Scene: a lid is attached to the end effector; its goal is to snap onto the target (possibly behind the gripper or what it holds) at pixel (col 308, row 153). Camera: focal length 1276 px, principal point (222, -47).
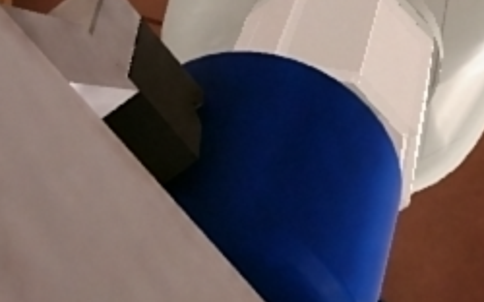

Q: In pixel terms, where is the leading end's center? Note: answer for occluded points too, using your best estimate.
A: (265, 162)
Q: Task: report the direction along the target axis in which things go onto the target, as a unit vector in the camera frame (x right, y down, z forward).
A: [0.23, -0.43, 0.87]
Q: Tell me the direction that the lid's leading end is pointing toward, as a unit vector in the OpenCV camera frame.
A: [0.26, -0.49, 0.83]
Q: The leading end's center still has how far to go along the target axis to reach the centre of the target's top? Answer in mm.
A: 3 mm
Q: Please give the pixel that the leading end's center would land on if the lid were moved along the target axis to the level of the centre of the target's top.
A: (271, 145)
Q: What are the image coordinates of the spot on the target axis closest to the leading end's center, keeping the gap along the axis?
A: (303, 171)
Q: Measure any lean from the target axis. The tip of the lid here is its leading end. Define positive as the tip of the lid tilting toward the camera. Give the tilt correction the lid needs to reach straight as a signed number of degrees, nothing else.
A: -4
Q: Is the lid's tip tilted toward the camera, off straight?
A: Yes.
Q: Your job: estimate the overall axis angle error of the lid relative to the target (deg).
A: 4°
